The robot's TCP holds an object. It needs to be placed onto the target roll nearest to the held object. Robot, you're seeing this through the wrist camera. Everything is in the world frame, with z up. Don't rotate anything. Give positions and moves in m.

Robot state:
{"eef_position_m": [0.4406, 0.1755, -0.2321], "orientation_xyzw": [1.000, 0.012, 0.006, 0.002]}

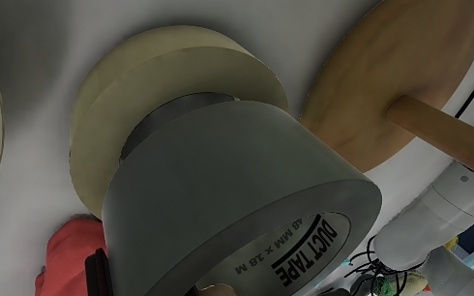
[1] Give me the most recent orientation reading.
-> [1.000, 0.012, 0.006, 0.002]
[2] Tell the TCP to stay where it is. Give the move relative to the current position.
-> [0.0000, 0.0000, 0.0000]
